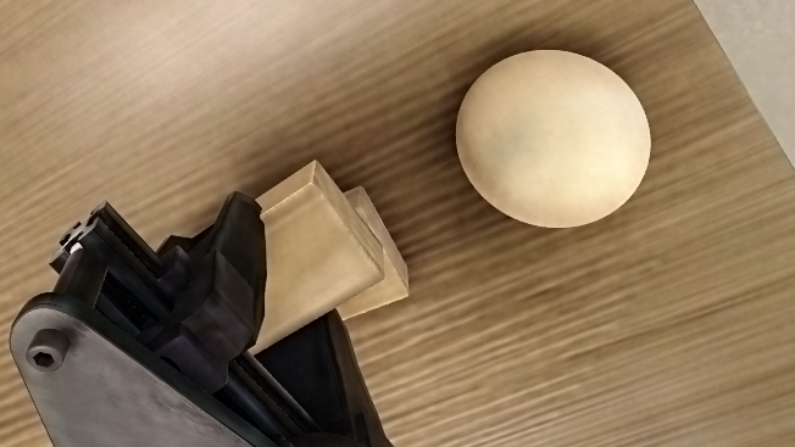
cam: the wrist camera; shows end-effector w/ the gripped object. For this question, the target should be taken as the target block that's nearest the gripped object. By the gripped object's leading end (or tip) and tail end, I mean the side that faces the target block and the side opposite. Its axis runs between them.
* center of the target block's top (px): (244, 307)
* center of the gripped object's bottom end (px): (259, 260)
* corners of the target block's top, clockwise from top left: (95, 317), (360, 205), (412, 296), (146, 394)
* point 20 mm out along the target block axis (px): (229, 356)
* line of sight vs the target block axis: 38.6 deg
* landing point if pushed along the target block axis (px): (265, 242)

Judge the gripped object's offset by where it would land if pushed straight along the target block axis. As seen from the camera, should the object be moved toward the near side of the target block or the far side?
far

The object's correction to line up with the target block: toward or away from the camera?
Away

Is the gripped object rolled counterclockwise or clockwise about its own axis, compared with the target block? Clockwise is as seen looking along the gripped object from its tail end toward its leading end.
counterclockwise

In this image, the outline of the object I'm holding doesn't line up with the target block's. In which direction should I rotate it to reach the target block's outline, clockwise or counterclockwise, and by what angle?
Clockwise, 8.4°.

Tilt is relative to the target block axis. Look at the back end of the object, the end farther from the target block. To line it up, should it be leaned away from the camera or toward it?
Away

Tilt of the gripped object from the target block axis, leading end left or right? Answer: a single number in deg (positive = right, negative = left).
-0.8
